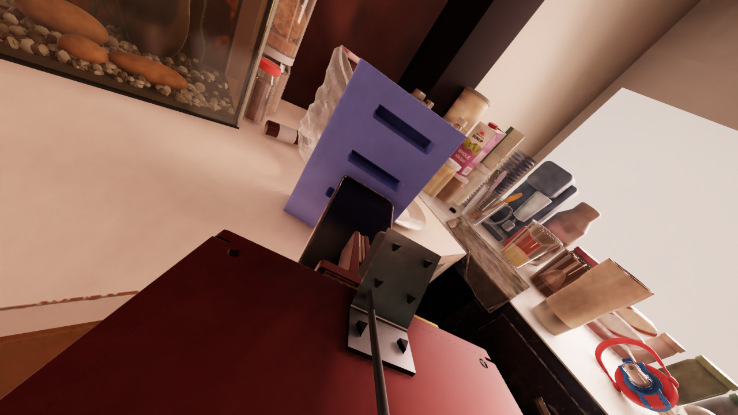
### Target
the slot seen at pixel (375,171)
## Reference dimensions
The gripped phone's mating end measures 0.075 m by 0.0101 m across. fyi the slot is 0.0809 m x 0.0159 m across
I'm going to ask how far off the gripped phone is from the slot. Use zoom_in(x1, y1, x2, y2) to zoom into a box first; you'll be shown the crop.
zoom_in(330, 130, 450, 250)
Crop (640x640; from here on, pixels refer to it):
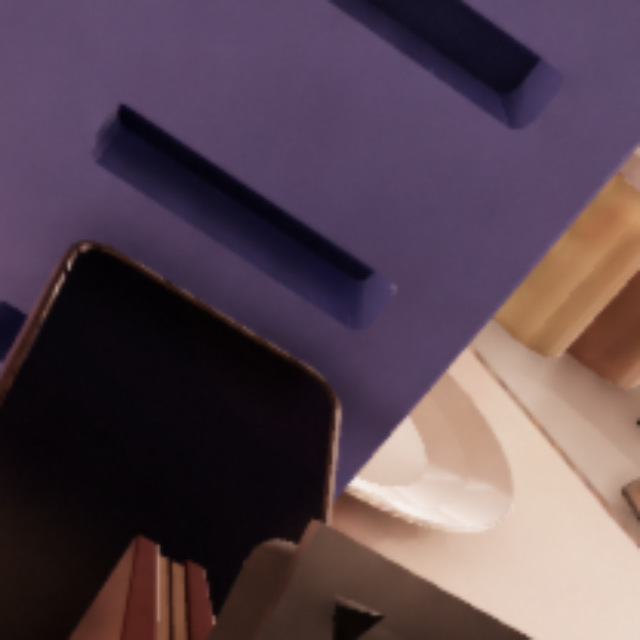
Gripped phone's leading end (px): (205, 320)
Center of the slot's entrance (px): (243, 222)
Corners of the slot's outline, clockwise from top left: (117, 99), (400, 288), (361, 336), (83, 154)
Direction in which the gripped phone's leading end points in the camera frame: [0.14, -0.56, 0.82]
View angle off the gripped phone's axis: 31°
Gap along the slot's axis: 13 mm
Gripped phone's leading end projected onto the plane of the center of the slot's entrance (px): (212, 299)
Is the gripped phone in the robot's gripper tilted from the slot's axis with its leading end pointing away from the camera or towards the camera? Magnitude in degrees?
6° towards
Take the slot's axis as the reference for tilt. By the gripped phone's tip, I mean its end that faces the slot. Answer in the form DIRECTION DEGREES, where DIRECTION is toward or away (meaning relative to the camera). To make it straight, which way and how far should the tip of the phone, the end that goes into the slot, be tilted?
away 6
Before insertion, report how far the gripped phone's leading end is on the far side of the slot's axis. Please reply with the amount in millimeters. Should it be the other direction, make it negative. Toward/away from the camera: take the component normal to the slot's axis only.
22
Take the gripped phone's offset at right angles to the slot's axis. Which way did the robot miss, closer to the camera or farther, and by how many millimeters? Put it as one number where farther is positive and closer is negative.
+22 mm
